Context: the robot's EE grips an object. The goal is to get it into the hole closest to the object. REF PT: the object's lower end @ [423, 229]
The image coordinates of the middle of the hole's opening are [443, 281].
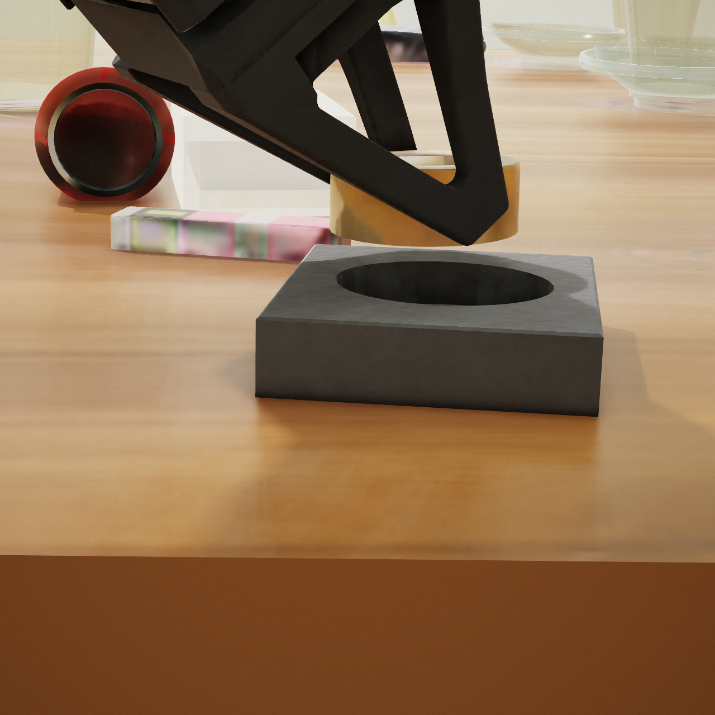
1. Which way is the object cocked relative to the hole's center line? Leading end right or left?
right

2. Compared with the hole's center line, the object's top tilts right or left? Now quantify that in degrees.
left, 2°

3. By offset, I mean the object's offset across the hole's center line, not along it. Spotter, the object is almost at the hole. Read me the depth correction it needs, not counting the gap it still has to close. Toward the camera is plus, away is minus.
+20 mm

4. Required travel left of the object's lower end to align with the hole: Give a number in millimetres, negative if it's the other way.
-5

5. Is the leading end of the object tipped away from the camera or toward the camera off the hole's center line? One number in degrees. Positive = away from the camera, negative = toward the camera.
1
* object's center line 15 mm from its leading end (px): [423, 169]
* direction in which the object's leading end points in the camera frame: [0.01, 0.96, 0.28]
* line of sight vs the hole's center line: 77°
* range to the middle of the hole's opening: 35.7 cm
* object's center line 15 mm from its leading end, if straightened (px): [425, 169]
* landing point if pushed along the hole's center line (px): [422, 263]
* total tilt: 2°
